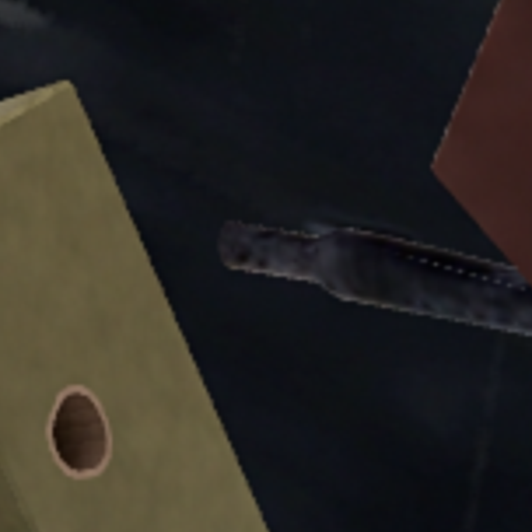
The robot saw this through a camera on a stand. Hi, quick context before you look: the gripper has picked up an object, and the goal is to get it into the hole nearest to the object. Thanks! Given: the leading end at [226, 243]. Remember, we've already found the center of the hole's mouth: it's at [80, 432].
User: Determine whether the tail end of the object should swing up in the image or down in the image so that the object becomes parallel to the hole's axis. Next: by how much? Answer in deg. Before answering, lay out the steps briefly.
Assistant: Leading end at [226, 243]
20 mm back along its center line: [469, 283]
If it were straight, that would be at [469, 184]
The difference has a component of 97.3 px down in the image
At about 16.77 px/mm, that's 97.3 / 16.77 = 5.8 mm
Its tail end leans asin(5.8 / 20) = 17° that way, so its leading end points up in the image
Final answer: 17° up
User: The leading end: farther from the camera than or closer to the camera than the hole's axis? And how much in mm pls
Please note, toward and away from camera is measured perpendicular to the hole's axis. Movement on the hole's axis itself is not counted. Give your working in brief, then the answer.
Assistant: Leading end at [226, 243], hole at [80, 432]
Gap along the axis ≈ 13.6 mm
Pushed straight in, it lands at [83, 278]
Its miss has a component of 35.9 px farther from the camera
Scale that way ≈ 10.41 px/mm
Offset = 35.9 / 10.41 = 3.4 mm
Final answer: 3.4 mm farther
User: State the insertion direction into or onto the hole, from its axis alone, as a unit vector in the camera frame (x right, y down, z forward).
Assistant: [-0.72, 0.12, 0.68]
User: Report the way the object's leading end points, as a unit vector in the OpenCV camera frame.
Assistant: [-0.72, -0.18, 0.67]
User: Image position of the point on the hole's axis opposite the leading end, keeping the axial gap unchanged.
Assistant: [224, 406]
